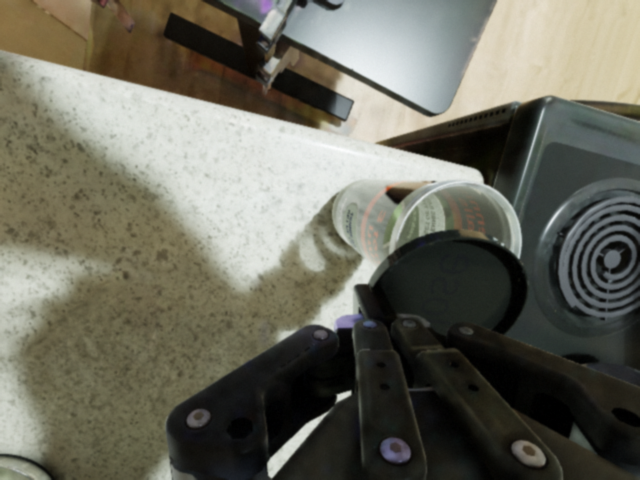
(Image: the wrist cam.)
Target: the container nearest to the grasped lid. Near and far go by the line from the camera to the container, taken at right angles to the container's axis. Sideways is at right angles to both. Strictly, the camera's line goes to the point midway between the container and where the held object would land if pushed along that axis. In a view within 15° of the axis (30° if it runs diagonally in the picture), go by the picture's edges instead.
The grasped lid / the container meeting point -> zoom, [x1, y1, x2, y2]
[300, 130, 640, 470]
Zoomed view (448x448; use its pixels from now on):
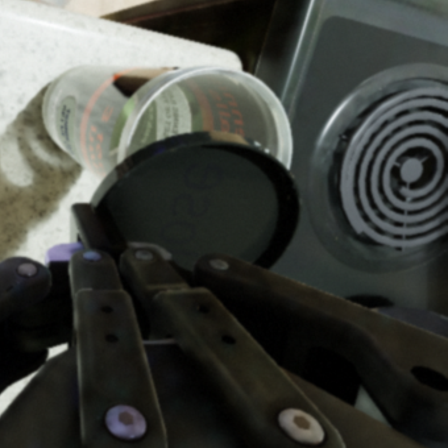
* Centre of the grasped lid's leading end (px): (185, 220)
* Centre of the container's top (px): (210, 158)
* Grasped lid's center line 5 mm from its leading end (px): (189, 229)
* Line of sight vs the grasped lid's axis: 43.9°
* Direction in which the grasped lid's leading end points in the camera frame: [-0.04, -0.50, 0.87]
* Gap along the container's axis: 20.9 mm
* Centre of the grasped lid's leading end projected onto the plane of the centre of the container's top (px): (161, 203)
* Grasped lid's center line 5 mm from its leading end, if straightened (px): (191, 225)

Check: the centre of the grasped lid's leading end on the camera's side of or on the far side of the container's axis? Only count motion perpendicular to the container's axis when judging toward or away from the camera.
Camera's side

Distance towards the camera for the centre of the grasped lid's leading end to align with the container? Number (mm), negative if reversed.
-9.2

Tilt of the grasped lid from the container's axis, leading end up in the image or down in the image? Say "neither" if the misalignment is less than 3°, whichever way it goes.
Up

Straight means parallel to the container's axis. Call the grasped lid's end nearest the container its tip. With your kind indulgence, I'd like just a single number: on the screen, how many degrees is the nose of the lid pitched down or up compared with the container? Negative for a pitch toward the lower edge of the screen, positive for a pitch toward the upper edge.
+19.5°
